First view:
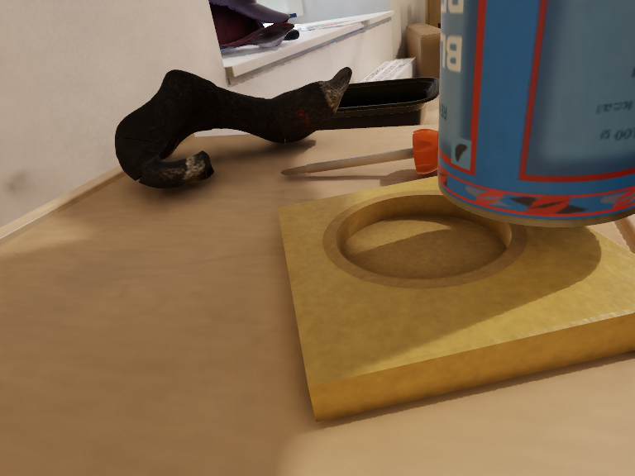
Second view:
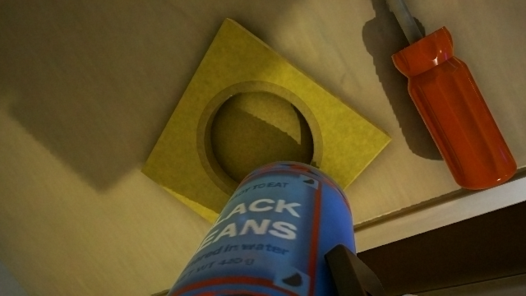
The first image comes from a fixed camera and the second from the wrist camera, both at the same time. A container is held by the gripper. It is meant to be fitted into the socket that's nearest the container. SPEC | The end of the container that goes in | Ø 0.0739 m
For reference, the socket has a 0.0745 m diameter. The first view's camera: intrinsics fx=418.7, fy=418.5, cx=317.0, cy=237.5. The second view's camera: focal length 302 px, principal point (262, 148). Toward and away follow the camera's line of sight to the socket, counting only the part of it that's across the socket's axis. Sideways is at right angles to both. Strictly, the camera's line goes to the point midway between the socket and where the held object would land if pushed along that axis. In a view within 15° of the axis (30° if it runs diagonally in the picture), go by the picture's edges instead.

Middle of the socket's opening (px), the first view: (419, 229)
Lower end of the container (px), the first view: (535, 181)
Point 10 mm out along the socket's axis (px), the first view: (418, 209)
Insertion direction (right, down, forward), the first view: [0.14, 0.86, 0.48]
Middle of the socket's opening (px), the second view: (256, 147)
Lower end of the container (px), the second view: (290, 216)
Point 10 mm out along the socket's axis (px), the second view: (253, 151)
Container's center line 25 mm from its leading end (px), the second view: (284, 240)
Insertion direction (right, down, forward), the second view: [0.22, -0.30, 0.93]
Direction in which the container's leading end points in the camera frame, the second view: [0.21, -0.32, 0.92]
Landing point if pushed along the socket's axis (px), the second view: (294, 200)
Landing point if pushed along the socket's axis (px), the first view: (530, 227)
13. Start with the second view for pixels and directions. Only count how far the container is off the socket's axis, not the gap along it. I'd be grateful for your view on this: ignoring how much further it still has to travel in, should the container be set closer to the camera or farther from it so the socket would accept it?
closer
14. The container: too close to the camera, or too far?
Too far
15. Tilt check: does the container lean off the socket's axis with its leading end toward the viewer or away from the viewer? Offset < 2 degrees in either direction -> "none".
none
